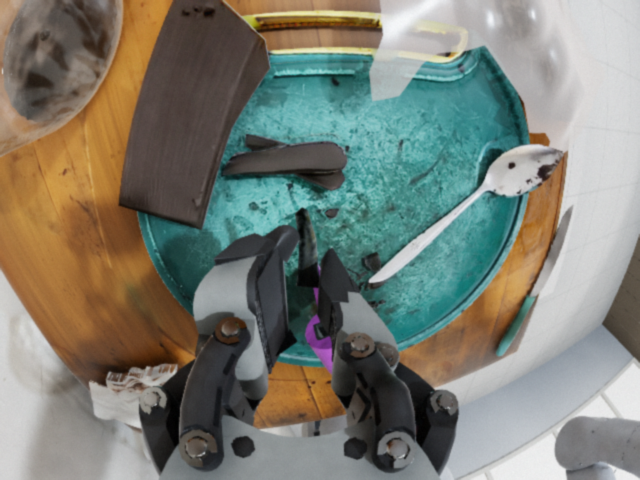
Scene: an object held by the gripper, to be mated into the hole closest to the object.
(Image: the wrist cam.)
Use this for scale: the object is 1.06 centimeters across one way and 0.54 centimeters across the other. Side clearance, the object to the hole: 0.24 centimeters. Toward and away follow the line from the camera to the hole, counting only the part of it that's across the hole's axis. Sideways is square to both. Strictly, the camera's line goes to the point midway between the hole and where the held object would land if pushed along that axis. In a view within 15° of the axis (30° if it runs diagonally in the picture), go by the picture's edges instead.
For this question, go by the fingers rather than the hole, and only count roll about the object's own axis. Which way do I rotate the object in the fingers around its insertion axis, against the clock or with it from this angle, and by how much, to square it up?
Against the clock, 6°

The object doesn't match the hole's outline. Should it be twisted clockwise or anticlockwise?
anticlockwise

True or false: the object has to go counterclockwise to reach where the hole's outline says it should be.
True.

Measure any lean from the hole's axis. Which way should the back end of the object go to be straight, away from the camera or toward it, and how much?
Away from the camera, 11 degrees.

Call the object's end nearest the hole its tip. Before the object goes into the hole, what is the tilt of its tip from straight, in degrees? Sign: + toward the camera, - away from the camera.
-11°

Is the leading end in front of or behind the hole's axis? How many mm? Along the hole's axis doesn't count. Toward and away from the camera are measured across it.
0 mm

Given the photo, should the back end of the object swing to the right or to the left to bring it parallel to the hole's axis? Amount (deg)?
18° left

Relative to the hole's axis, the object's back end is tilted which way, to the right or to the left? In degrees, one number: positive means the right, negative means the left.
+18

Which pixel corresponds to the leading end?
(308, 284)

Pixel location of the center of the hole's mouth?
(331, 326)

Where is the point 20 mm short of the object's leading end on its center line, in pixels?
(305, 250)

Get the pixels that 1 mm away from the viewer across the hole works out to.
1.3

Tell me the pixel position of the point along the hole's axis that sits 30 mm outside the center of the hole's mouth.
(308, 286)

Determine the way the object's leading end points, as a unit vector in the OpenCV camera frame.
[0.02, 0.82, 0.57]

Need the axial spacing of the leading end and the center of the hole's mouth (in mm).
30

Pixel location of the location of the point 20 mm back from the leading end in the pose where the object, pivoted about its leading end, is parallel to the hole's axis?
(289, 251)

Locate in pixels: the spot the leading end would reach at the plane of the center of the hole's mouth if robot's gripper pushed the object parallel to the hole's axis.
(331, 325)

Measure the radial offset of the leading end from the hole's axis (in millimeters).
0
